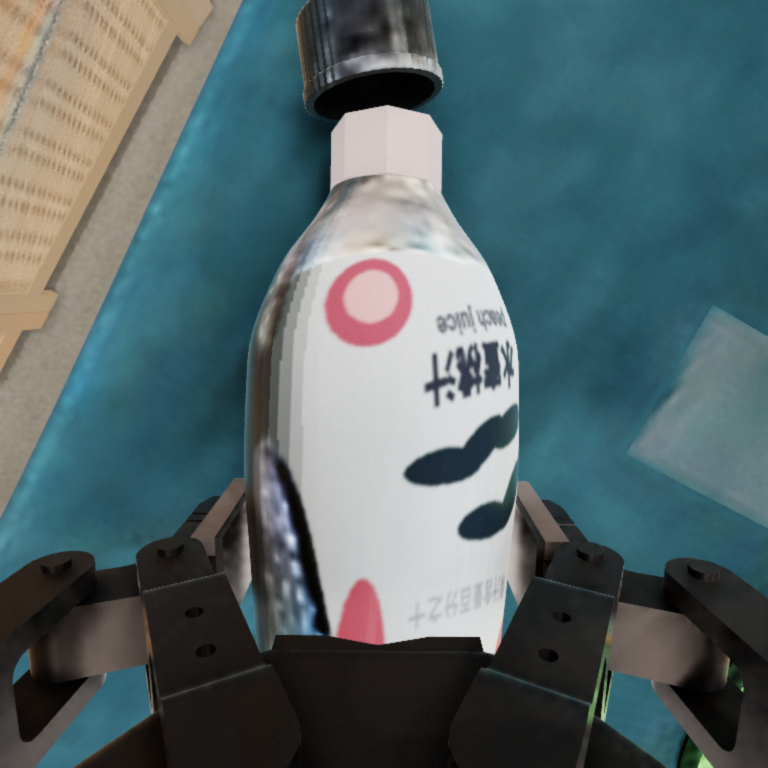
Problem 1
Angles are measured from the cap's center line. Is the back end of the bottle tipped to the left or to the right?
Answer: left
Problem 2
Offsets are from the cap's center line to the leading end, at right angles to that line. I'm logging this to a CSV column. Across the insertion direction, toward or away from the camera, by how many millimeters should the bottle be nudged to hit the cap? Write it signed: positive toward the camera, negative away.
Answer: 7.1
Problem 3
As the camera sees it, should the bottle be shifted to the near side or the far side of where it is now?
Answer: the near side
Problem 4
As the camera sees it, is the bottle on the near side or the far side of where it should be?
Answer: the far side
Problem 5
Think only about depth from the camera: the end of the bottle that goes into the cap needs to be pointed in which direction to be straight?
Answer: Toward the camera
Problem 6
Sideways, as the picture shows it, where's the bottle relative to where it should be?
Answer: Too far right
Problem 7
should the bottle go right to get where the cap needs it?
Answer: no
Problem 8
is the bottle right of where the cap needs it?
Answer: yes
